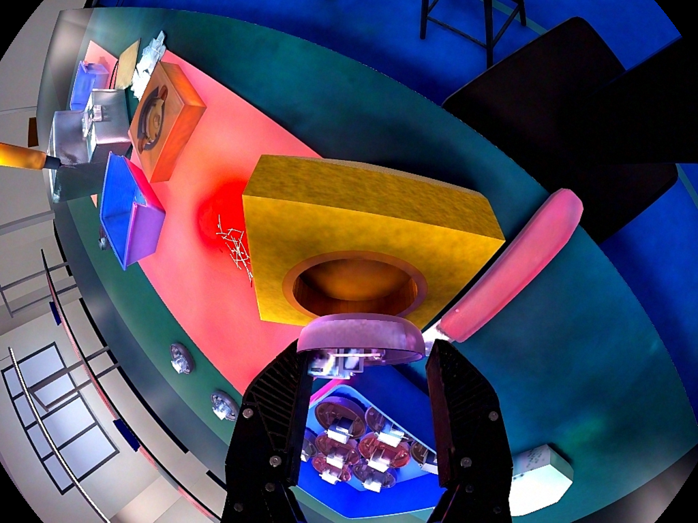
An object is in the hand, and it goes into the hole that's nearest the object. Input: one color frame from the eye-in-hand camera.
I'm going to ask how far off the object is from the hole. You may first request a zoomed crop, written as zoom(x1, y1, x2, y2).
zoom(240, 210, 460, 430)
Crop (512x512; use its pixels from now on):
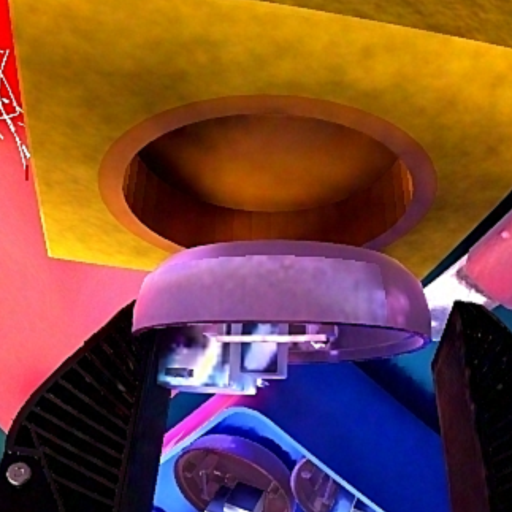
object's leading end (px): (283, 275)
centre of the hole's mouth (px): (267, 202)
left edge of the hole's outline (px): (124, 199)
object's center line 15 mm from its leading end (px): (281, 341)
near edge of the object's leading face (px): (285, 237)
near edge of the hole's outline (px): (266, 113)
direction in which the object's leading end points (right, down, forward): [0.04, -0.88, 0.47]
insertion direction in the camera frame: [0.03, -0.80, 0.60]
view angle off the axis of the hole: 60°
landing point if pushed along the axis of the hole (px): (283, 217)
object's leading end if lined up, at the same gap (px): (266, 261)
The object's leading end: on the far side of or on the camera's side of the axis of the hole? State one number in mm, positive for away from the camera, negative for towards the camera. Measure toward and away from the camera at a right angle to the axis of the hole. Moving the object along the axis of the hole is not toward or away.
7.2
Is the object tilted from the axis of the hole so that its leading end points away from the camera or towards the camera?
towards
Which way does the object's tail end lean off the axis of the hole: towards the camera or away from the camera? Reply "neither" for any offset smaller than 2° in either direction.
away
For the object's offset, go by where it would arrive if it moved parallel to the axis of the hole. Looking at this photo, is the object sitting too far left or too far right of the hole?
It's sitting too far right.
